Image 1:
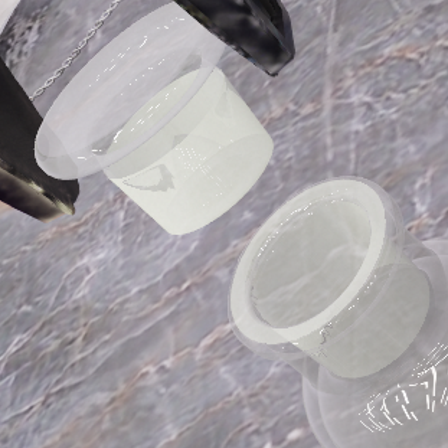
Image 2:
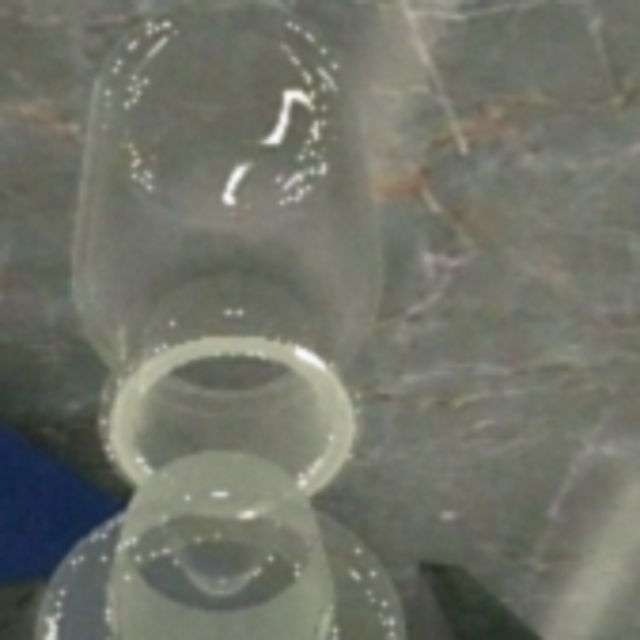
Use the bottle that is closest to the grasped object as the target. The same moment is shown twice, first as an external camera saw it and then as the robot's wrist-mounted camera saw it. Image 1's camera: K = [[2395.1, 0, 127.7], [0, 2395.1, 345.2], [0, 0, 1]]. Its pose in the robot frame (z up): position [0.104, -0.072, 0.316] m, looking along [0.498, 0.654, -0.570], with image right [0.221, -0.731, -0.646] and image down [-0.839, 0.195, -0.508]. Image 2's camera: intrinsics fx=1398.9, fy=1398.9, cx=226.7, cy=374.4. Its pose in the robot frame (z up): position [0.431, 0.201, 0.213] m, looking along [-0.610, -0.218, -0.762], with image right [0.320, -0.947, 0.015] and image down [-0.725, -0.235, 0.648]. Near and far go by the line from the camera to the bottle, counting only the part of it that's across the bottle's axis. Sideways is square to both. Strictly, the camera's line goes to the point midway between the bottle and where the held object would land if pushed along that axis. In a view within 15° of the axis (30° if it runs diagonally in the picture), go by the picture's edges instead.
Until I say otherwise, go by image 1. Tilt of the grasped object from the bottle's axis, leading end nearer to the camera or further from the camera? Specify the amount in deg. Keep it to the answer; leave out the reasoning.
12° nearer

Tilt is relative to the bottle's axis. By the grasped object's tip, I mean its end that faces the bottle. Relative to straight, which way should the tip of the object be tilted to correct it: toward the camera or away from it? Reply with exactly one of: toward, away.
away

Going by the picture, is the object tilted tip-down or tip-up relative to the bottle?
tip-down

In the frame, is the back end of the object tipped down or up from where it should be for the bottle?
up

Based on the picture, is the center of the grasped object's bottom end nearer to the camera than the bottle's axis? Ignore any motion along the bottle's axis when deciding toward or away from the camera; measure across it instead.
No

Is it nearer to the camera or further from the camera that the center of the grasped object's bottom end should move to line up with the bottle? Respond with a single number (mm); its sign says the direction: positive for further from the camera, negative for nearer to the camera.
-3.5

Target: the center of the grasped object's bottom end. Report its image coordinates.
(218, 183)

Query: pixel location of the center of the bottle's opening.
(306, 260)

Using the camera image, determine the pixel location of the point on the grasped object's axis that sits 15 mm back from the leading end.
(158, 117)

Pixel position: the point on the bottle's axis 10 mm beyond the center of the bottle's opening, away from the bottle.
(269, 227)

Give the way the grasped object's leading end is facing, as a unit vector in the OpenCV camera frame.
[0.64, 0.66, 0.39]

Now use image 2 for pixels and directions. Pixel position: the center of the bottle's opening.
(232, 430)

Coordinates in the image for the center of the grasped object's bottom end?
(219, 534)

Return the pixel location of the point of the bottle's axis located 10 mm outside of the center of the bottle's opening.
(233, 486)

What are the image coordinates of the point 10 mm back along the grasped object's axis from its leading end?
(220, 584)

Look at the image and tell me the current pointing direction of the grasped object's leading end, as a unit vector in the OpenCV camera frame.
[-0.01, -0.45, 0.89]

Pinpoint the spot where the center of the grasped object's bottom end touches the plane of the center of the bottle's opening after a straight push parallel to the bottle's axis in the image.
(218, 413)

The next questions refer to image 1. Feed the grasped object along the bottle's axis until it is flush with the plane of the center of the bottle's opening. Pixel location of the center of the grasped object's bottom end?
(296, 252)

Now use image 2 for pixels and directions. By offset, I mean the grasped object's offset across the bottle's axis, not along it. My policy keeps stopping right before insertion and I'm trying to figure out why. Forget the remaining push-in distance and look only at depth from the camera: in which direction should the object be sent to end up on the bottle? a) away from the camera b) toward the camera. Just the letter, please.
a

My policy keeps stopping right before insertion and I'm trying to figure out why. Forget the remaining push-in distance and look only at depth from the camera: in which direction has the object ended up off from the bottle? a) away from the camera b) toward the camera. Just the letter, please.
b
